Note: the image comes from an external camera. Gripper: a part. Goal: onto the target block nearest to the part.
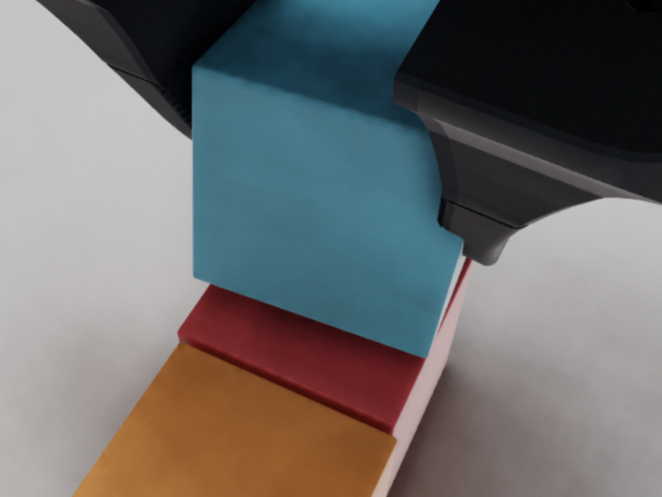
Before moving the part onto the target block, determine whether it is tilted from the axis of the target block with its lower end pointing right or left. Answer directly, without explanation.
left

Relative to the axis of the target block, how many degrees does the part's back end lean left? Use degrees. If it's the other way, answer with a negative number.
-5

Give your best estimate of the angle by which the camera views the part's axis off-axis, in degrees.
48°

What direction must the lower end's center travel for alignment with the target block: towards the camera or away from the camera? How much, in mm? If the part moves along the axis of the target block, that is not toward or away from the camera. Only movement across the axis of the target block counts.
towards, 5.9 mm

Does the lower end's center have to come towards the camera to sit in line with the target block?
yes

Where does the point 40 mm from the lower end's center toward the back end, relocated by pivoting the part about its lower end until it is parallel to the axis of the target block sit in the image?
(358, 58)

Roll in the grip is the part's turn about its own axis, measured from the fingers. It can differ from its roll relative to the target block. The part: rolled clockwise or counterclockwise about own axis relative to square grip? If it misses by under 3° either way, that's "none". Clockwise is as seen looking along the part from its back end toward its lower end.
counterclockwise

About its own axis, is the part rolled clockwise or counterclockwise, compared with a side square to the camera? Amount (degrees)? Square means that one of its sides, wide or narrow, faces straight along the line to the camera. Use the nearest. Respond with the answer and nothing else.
clockwise, 12°

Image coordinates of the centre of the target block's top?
(330, 288)

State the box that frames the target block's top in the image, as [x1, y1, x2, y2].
[173, 176, 479, 429]

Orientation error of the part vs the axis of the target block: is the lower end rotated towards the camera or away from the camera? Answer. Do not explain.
towards

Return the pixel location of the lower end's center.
(346, 242)

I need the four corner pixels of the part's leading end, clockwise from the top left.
(281, 149), (484, 209), (429, 362), (191, 278)

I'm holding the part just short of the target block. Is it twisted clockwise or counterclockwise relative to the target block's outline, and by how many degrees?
Counterclockwise, 5 degrees.

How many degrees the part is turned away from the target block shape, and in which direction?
5° counterclockwise

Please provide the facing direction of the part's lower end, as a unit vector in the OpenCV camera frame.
[-0.04, 0.72, 0.69]

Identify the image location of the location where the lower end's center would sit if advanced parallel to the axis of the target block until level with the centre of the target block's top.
(344, 262)

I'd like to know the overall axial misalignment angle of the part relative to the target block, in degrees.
10°
